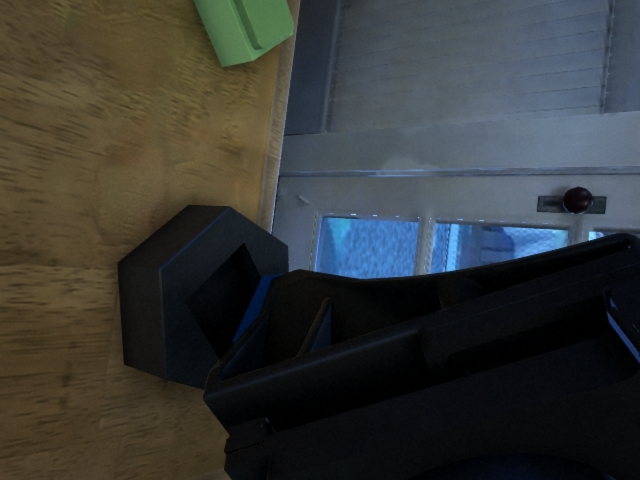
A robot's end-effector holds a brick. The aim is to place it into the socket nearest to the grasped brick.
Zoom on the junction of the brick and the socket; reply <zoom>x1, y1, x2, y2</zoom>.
<zoom>90, 200, 370, 480</zoom>
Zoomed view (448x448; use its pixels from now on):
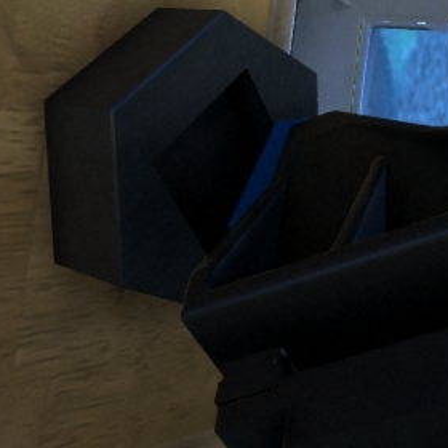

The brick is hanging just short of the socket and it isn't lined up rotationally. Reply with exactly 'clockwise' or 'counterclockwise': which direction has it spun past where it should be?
counterclockwise
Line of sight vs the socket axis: 44.8°
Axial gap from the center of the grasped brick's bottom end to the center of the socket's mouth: 20.8 mm
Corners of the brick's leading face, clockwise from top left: (276, 121), (331, 210), (293, 315), (226, 225)
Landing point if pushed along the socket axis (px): (223, 202)

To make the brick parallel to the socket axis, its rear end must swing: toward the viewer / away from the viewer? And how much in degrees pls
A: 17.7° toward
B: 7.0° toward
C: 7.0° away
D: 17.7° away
B

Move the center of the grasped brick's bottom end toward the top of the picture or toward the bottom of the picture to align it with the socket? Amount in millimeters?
Up, 8.9 mm

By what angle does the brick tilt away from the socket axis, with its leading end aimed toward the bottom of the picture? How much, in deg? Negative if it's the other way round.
14.7

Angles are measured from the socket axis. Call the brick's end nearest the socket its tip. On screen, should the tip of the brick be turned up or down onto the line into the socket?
up
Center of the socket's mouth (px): (231, 168)
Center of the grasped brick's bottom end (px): (284, 217)
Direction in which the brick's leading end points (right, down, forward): [-0.88, 0.15, 0.44]
